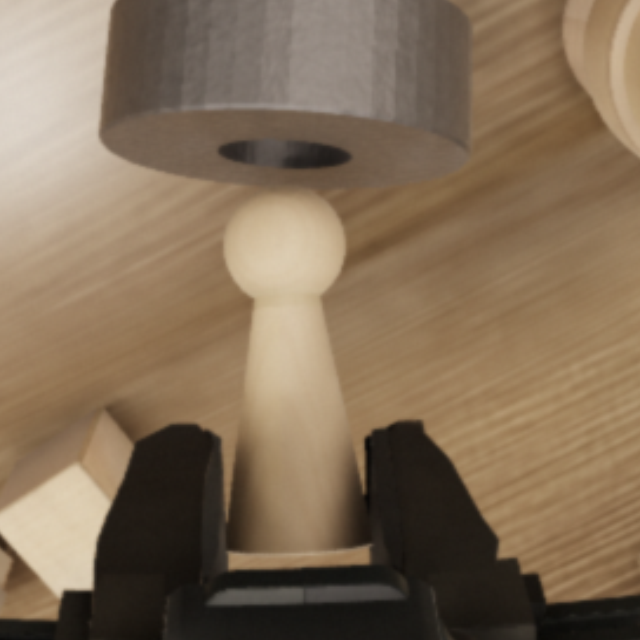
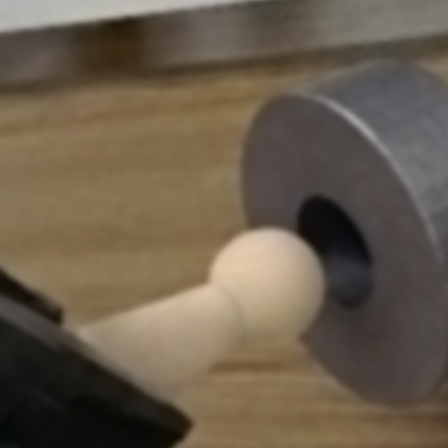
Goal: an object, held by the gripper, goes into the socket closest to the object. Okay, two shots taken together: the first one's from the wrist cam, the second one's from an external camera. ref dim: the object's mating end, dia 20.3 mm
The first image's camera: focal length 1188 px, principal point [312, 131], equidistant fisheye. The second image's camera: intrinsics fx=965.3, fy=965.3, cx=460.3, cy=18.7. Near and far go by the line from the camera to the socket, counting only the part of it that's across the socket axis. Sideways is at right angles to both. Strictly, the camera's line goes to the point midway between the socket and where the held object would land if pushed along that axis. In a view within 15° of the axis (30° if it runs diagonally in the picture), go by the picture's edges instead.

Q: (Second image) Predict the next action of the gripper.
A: Swing the object's back end 3° up in the image and 5° away from the camera, pivoting on its leading end. Then push it straight in.
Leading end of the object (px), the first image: [281, 186]
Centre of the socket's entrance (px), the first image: [284, 154]
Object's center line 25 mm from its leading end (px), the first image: [288, 334]
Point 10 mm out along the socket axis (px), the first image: [281, 212]
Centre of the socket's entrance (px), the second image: [333, 252]
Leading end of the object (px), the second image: [309, 261]
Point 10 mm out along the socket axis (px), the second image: [290, 275]
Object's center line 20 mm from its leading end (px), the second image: [221, 314]
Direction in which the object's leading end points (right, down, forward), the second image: [0.63, -0.26, 0.73]
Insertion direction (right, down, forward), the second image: [0.70, -0.25, 0.67]
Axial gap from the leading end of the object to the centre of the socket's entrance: 6 mm
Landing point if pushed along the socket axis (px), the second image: [333, 249]
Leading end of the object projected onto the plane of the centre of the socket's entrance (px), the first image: [283, 154]
